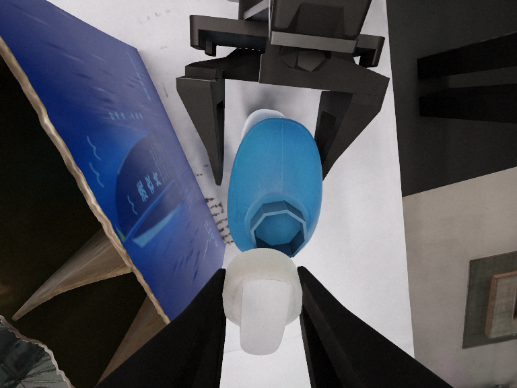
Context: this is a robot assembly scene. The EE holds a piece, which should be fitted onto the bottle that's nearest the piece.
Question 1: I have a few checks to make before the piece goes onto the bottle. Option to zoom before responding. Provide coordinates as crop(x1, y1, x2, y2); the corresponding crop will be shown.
crop(140, 160, 350, 370)
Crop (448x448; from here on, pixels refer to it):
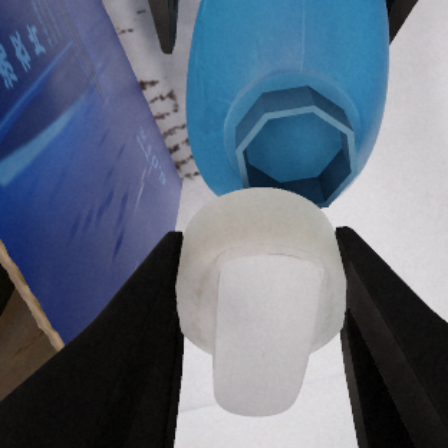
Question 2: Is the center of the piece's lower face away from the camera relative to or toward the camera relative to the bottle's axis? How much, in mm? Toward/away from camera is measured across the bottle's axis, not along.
away, 13.6 mm
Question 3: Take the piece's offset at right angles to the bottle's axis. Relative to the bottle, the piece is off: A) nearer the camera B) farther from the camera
B
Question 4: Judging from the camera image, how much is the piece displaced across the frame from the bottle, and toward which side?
10.2 mm toward the left
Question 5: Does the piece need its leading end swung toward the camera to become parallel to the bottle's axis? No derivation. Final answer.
no
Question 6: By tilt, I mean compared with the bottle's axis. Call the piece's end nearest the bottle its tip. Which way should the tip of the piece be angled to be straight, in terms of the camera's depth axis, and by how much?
Away from the camera, 5°
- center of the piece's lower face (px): [259, 249]
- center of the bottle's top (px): [297, 162]
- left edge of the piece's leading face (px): [182, 257]
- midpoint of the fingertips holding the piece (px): [259, 252]
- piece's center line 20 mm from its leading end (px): [262, 337]
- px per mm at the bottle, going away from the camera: 4.2
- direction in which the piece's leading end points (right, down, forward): [-0.02, -0.44, 0.90]
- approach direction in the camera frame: [-0.03, -0.35, 0.94]
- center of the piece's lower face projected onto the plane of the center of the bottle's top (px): [257, 221]
